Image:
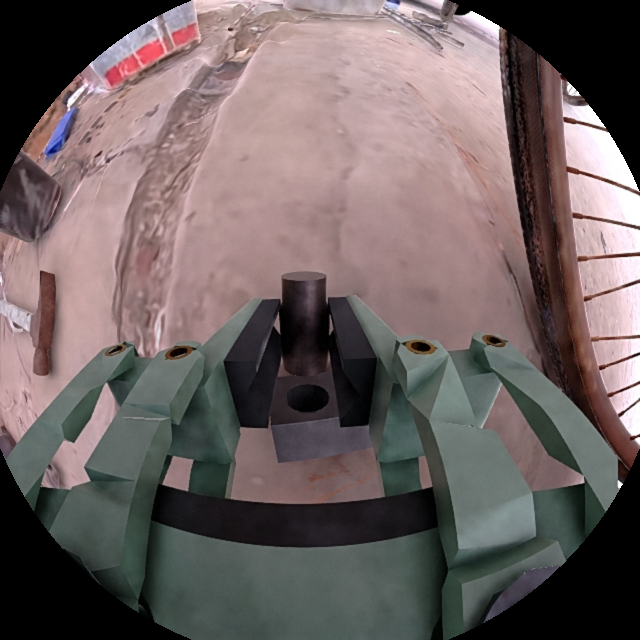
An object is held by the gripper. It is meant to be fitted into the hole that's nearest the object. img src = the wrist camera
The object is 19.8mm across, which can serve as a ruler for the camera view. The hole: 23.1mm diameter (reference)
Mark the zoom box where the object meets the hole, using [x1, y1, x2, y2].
[160, 250, 430, 520]
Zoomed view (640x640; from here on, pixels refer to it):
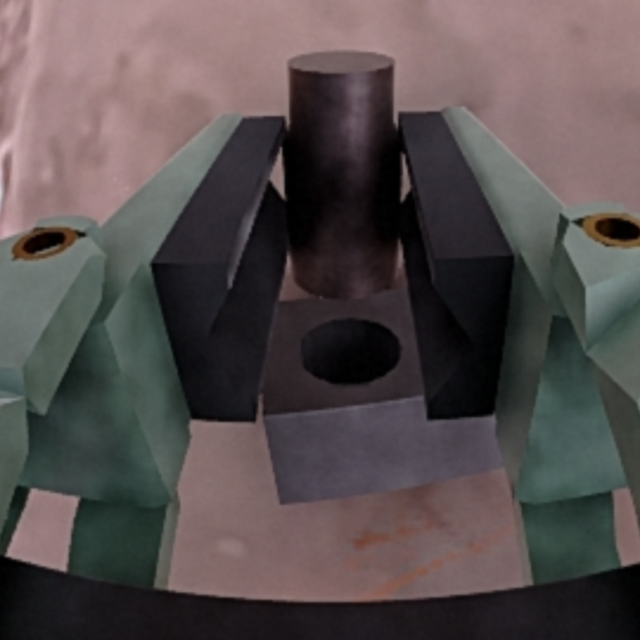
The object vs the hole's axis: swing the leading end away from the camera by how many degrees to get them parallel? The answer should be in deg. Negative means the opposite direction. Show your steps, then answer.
Leading end at (344, 268)
30 mm back along its center line: (341, 109)
If it were straight, that would be at (340, 108)
The difference has a component of 1.1 px toward the camera
At about 1.65 px/mm, that's 1.1 / 1.65 = 0.7 mm
Its rear end leans asin(0.7 / 30) = 1° that way, so its leading end points away from the camera
Answer: -1
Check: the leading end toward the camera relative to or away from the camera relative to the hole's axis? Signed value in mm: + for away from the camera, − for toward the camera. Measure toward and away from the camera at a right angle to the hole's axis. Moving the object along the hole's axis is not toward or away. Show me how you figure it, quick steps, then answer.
Leading end at (344, 268), hole at (349, 349)
Gap along the axis ≈ 27.5 mm
Pushed straight in, it lands at (348, 378)
Its miss has a component of 29.2 px toward the camera
Scale that way ≈ 3.01 px/mm
Offset = 29.2 / 3.01 = 9.7 mm
Answer: -9.7
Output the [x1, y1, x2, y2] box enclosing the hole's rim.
[297, 318, 402, 384]
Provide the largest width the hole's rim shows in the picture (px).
105 px
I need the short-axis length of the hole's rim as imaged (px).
66 px
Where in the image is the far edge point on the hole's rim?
(348, 318)
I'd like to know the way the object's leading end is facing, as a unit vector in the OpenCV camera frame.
[-0.01, 0.92, 0.38]
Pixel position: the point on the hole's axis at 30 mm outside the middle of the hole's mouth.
(345, 231)
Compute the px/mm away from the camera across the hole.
2.8
